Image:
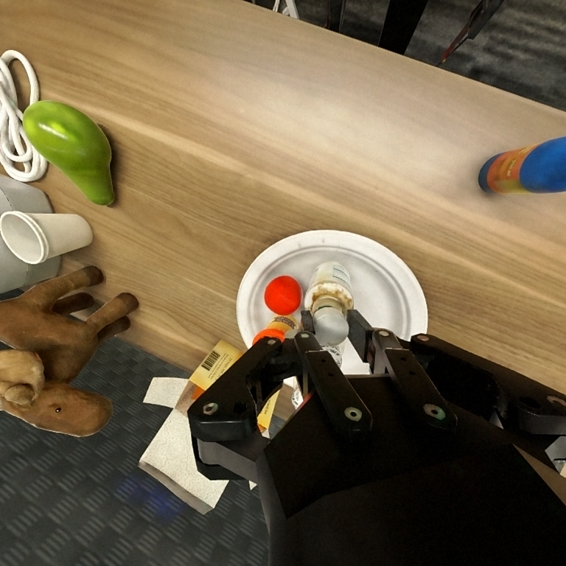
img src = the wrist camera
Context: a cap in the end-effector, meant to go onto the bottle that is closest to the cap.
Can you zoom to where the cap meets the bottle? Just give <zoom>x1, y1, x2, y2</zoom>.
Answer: <zoom>290, 260, 390, 360</zoom>
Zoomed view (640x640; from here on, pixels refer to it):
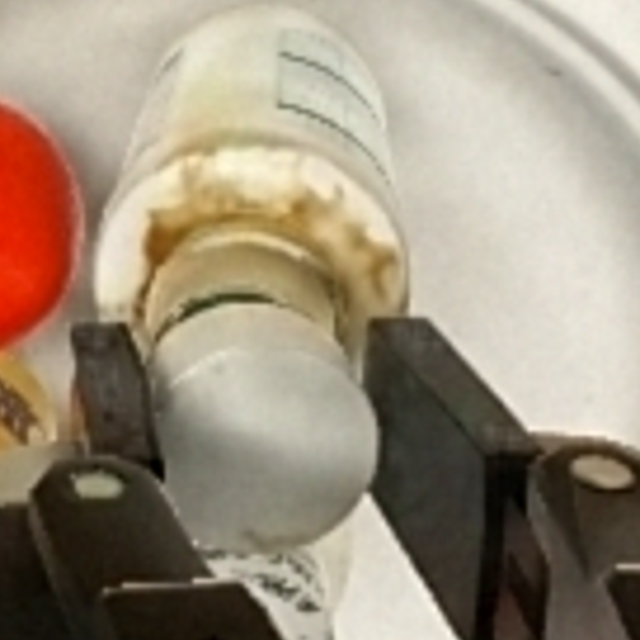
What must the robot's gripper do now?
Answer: Tilt the cap's tail end 14.2° left and 6.2° to the far side, pivoting on its leading end. Shift the cap 0.7 mm left and 2.9 mm to the near side. Then slide it straight on.
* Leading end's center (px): [242, 408]
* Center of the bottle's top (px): [240, 363]
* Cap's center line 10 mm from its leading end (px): [260, 448]
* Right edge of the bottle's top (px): [331, 375]
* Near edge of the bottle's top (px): [248, 283]
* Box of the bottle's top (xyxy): [153, 284, 330, 440]
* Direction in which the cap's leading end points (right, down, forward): [-0.02, -0.27, 0.96]
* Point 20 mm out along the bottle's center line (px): [231, 454]
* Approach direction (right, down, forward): [0.23, -0.35, 0.91]
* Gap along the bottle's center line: 5.4 mm
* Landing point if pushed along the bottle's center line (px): [244, 385]
